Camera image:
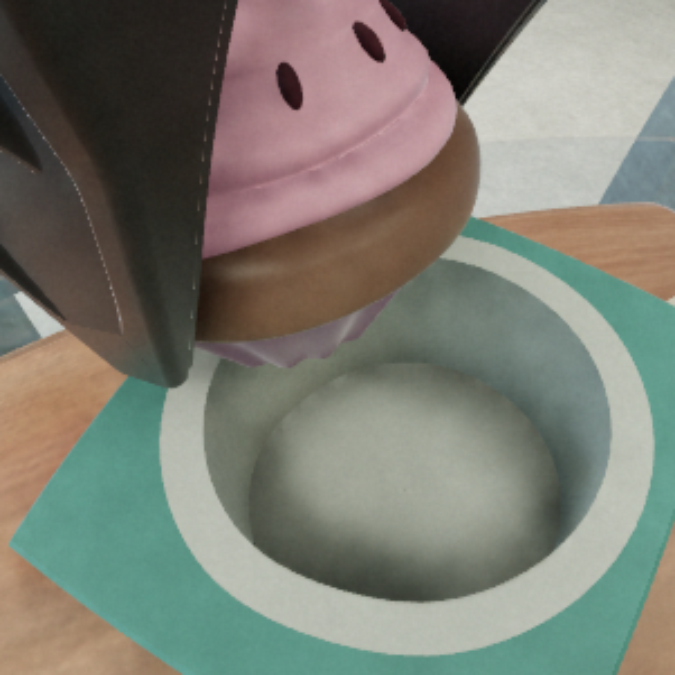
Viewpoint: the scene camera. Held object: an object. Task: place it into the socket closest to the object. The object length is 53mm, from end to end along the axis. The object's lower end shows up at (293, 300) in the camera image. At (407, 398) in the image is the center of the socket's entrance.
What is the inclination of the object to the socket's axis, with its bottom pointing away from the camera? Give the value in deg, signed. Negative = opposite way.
-0.9
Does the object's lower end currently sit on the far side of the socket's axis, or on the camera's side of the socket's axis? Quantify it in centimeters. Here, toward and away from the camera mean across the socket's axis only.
1.82 cm to the far side
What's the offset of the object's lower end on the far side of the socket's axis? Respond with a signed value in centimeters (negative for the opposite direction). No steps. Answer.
1.82
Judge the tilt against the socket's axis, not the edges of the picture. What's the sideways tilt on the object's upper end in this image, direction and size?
Left, 2.6°
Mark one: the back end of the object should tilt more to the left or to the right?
right
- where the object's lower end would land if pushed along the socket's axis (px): (295, 312)
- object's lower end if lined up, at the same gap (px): (408, 386)
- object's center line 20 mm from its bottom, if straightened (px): (275, 195)
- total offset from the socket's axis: 2.36 cm
